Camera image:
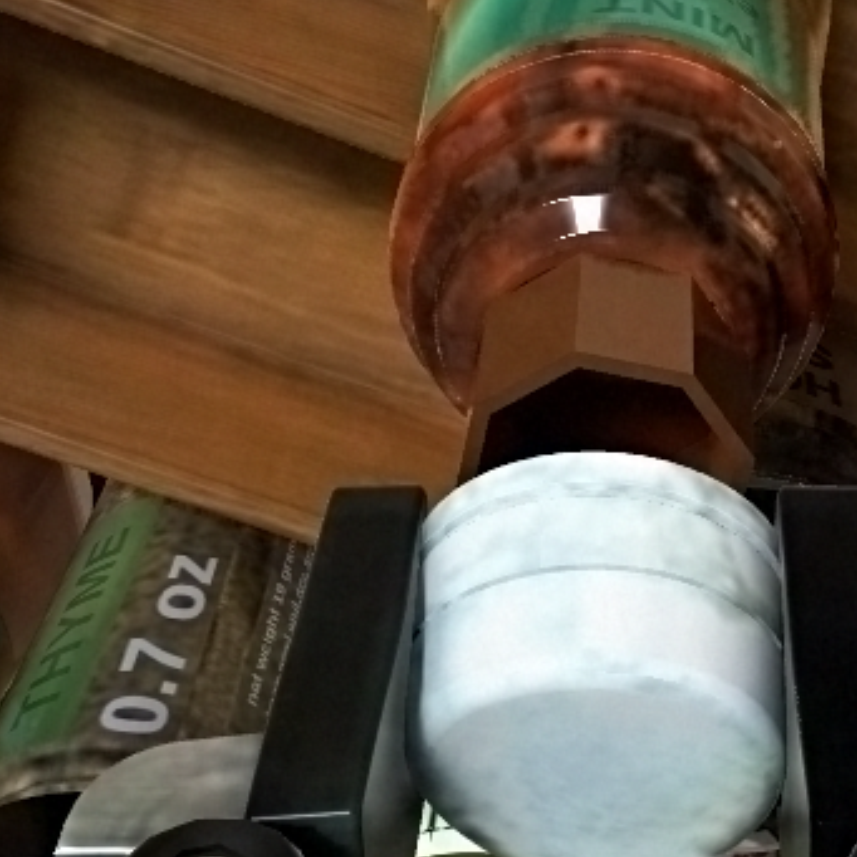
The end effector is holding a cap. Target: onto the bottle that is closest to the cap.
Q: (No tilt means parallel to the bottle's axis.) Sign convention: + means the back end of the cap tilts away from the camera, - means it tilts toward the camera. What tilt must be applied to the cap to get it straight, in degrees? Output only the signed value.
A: -13
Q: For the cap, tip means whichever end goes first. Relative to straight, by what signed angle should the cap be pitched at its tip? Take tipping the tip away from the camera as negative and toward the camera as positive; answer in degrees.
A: -13°
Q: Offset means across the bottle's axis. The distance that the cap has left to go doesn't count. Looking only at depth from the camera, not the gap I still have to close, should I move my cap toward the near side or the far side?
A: Toward the near side.
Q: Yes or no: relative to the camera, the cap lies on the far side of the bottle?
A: Yes
